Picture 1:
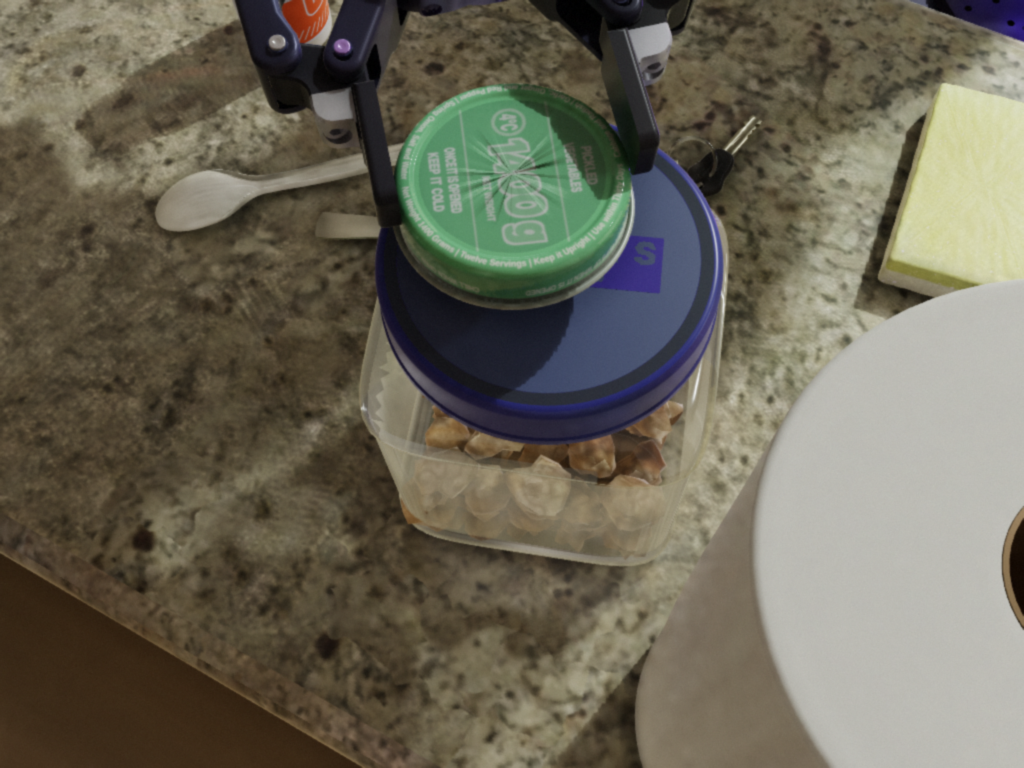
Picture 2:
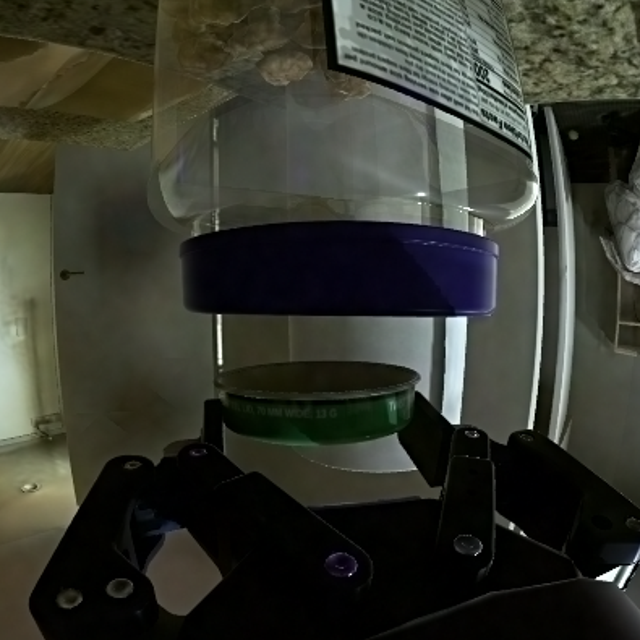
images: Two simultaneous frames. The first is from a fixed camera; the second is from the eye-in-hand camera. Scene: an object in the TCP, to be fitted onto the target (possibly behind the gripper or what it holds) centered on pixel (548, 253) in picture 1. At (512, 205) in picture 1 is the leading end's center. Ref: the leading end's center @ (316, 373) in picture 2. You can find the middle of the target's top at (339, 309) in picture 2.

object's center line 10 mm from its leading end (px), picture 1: (512, 185)
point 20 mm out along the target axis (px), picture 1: (548, 219)
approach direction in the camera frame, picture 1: [0.03, 0.40, 0.92]
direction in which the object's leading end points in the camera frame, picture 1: [0.01, 0.43, 0.90]
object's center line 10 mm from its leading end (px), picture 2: (317, 400)
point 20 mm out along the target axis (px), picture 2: (338, 362)
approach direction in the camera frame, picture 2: [-0.02, -0.98, -0.18]
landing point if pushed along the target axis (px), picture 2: (316, 309)
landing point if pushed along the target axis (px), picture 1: (515, 243)
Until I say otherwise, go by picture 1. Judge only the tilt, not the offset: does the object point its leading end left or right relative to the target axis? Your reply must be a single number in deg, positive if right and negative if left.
-1
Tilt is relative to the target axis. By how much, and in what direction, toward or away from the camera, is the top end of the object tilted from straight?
2° away from the camera
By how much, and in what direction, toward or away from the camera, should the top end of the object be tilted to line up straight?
2° toward the camera
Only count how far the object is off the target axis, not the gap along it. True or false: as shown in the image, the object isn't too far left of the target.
False
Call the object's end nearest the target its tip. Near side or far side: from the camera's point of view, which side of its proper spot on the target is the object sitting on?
Far side
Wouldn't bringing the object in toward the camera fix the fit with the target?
Yes
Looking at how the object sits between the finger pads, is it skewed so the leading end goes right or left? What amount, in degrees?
1 degree left
